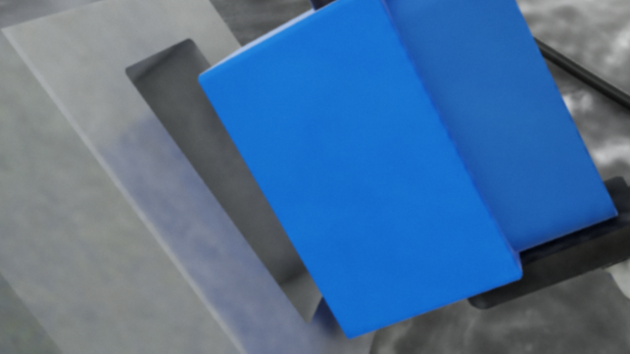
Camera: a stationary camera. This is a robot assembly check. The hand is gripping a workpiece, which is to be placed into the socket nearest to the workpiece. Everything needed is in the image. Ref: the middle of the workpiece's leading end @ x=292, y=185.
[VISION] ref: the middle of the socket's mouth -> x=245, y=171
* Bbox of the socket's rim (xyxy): [122, 37, 342, 326]
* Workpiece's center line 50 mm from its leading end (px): x=506, y=88
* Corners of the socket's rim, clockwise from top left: x=122, y=69, x=190, y=37, x=342, y=252, x=308, y=326
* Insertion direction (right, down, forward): [-0.78, 0.48, 0.41]
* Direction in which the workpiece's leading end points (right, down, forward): [-0.85, 0.41, 0.34]
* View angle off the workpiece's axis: 68.3 deg
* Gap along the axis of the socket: 6.8 mm
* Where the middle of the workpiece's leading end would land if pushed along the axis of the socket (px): x=269, y=199
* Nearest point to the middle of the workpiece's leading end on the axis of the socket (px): x=268, y=157
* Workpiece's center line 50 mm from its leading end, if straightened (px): x=493, y=68

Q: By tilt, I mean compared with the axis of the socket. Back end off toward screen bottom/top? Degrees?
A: Toward screen bottom, 5.6°

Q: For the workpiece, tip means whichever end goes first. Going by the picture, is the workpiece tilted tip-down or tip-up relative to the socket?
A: tip-up

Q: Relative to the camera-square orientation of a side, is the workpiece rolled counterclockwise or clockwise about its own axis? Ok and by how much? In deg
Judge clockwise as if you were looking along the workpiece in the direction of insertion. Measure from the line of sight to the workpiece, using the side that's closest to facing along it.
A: Counterclockwise, 14.3 deg

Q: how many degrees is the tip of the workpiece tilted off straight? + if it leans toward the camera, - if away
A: +4.5°

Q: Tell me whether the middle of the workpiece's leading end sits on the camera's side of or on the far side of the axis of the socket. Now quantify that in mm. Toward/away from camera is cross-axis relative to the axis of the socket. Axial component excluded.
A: Far side, 2.9 mm

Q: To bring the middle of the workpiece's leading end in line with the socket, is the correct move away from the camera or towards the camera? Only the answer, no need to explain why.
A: Towards

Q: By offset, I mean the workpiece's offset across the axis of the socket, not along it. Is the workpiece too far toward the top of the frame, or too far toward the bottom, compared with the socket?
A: Too far toward the bottom

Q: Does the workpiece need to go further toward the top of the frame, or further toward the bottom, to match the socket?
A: Further toward the top
